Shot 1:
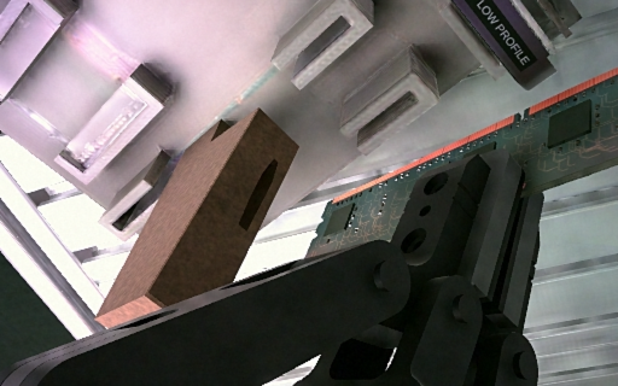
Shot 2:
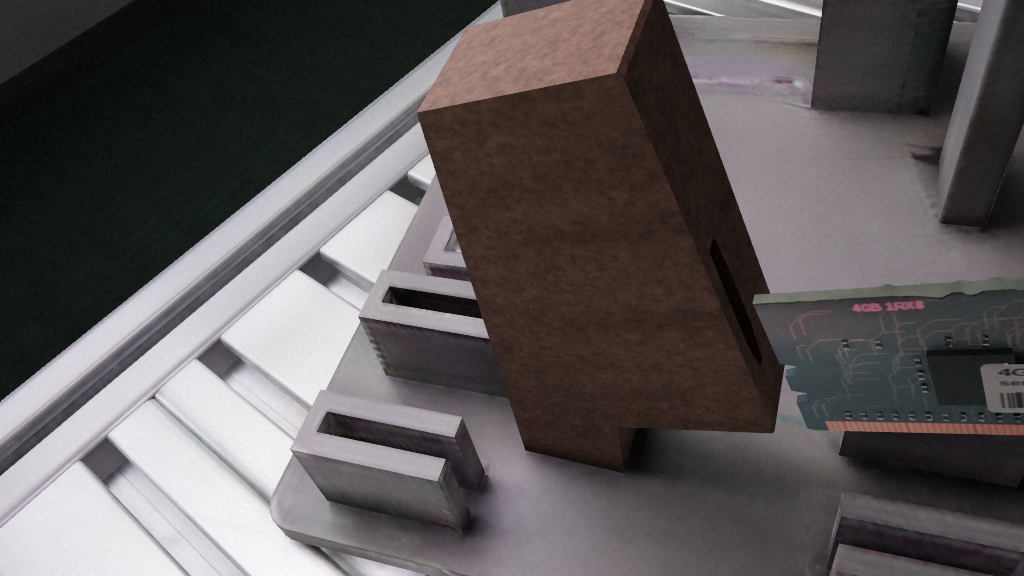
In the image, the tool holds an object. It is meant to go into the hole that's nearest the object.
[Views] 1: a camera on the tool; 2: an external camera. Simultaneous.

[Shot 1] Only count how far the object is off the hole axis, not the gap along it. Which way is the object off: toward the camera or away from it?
Away from the camera, 1.6 mm.
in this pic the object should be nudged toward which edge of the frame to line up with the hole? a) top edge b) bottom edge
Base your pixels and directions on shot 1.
a
